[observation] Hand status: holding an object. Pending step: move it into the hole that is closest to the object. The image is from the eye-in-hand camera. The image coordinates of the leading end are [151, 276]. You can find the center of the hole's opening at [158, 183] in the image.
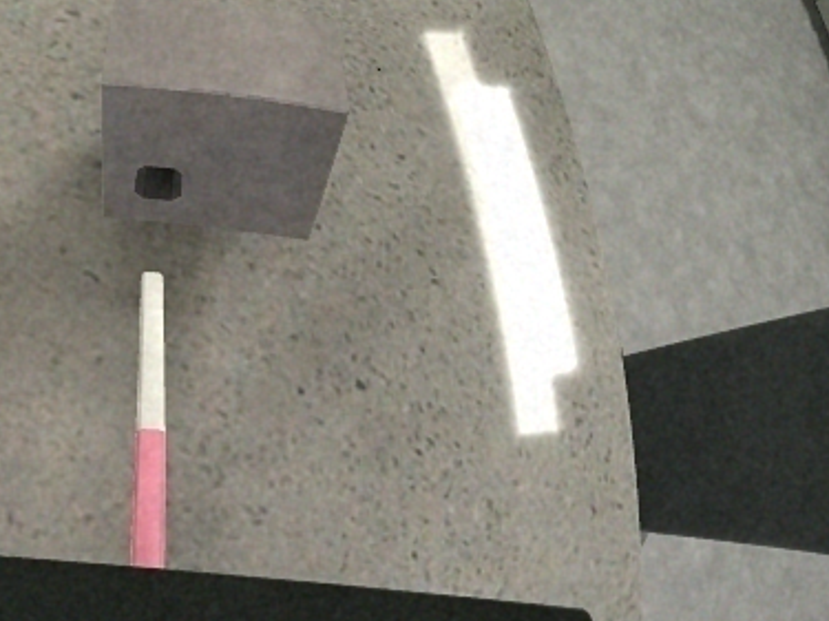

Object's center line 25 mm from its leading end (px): [151, 371]
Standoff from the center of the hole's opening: 24.1 mm
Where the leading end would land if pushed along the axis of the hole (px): [158, 199]
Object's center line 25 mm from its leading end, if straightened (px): [143, 369]

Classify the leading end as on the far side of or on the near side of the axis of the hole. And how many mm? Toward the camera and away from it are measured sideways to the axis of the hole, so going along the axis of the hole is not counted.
Far side, 5.7 mm

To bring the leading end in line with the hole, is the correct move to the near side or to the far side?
Near side

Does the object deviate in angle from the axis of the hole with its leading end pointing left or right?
Left
